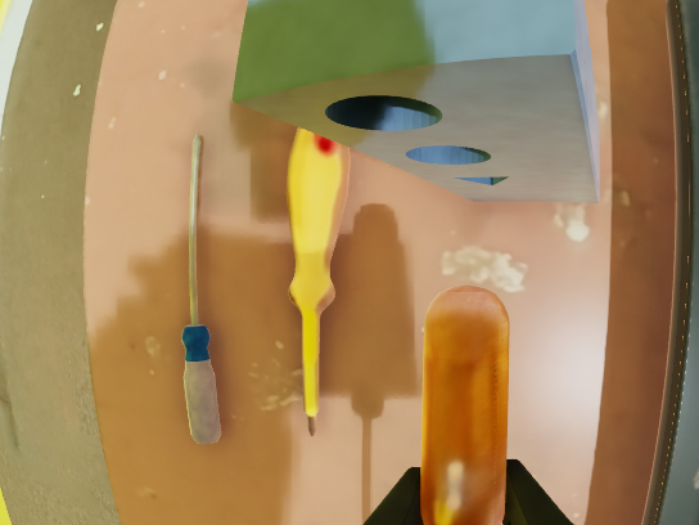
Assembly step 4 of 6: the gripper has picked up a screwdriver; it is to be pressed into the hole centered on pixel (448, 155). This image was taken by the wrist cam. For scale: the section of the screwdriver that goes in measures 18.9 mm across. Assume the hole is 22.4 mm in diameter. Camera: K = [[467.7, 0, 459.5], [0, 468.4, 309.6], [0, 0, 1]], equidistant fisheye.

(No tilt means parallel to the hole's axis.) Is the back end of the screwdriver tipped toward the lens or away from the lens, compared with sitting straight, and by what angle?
Toward the lens, 8°
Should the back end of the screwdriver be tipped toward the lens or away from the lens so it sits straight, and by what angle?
Away from the lens, 8°
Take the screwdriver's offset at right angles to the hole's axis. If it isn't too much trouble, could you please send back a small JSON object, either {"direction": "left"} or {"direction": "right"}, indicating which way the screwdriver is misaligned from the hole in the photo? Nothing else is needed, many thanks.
{"direction": "right"}
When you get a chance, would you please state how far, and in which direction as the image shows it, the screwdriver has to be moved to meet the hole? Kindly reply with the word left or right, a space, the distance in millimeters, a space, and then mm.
left 6 mm
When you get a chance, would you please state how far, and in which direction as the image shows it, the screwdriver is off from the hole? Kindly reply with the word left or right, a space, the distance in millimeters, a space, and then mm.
right 6 mm
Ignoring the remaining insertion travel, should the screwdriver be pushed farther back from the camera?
Yes.
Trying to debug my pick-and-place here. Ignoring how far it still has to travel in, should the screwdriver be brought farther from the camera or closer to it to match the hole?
Farther
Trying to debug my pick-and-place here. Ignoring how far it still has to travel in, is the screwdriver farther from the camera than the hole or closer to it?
Closer
